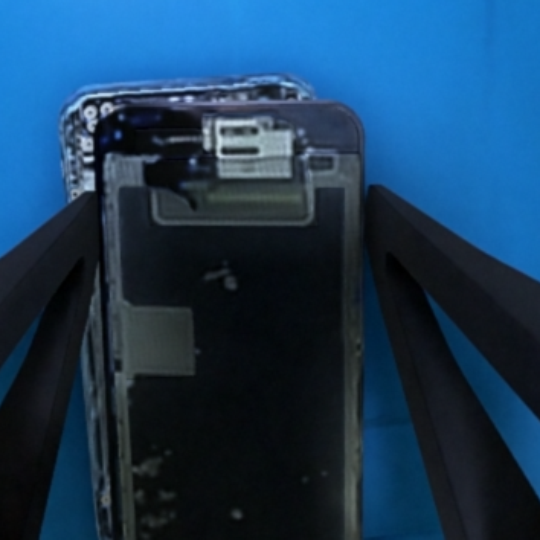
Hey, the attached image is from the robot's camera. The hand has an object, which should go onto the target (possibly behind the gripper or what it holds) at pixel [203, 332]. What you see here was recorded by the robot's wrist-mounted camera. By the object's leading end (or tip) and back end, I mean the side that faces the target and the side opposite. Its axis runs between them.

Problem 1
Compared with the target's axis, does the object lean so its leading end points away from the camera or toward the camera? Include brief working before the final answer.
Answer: If it were straight, the object would be seen about 42° from end-on
It's seen about 40° from end-on
Its back end leans 42 - 40 = 2° toward the camera, so its leading end points away from the camera
So: away

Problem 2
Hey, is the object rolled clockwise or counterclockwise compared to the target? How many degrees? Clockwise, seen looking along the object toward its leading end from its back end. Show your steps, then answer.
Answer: Across its leading end, its midline runs from [104, 361] to [362, 368]
Matched to the target, that would run from [104, 363] to [362, 365]
So it's rolled about 1° clockwise
So: 1 degree clockwise

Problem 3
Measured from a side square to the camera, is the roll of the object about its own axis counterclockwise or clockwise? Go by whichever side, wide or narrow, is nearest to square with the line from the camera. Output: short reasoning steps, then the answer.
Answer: Across its leading end, its midline runs from [104, 361] to [362, 368]
Square to the camera, that would run from [104, 356] to [362, 373]
So it's rolled about 2° counterclockwise
So: counterclockwise

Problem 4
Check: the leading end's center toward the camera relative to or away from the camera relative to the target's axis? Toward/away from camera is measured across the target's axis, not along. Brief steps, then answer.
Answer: Leading end at [230, 364], target at [203, 332]
Gap along the axis ≈ 7.6 mm
Pushed straight on, it lands at [227, 342]
Its miss has a component of 13.8 px away from the camera
Scale that way ≈ 3.35 px/mm
Offset = 13.8 / 3.35 = 4.1 mm
So: away

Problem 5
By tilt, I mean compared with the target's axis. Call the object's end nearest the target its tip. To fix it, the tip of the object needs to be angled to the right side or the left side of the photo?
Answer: It needs to be angled to the left side.

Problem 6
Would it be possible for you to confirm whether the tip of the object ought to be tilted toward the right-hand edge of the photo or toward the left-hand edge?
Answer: It ought to be tilted toward the left-hand edge.

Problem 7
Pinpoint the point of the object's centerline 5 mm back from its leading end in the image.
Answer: [230, 380]

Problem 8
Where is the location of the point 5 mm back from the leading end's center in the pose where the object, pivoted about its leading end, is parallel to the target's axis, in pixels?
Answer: [233, 381]

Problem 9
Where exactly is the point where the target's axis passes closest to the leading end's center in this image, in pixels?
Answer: [205, 354]
